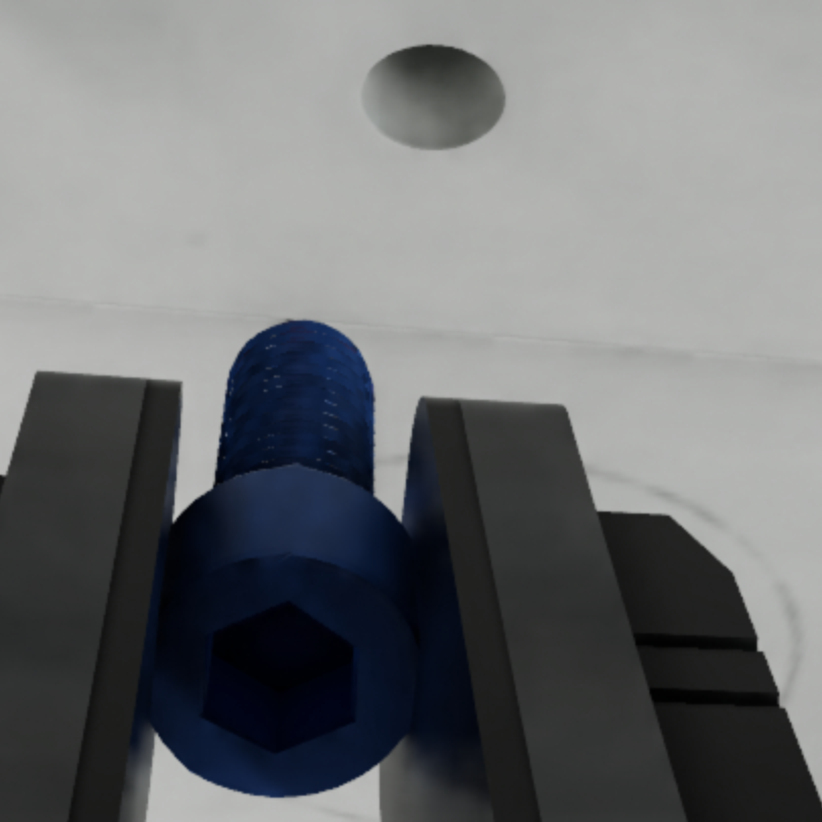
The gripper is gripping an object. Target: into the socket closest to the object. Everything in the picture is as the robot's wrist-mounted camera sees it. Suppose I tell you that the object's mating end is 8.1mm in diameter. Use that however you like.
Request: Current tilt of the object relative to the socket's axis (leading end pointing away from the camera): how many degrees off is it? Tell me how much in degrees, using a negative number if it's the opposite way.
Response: 24
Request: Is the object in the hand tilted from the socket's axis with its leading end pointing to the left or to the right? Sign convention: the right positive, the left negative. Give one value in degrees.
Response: -1
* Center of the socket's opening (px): (432, 99)
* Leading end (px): (301, 386)
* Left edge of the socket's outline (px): (361, 95)
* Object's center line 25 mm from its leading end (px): (284, 640)
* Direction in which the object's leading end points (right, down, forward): [-0.04, -0.31, 0.95]
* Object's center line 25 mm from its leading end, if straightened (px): (267, 798)
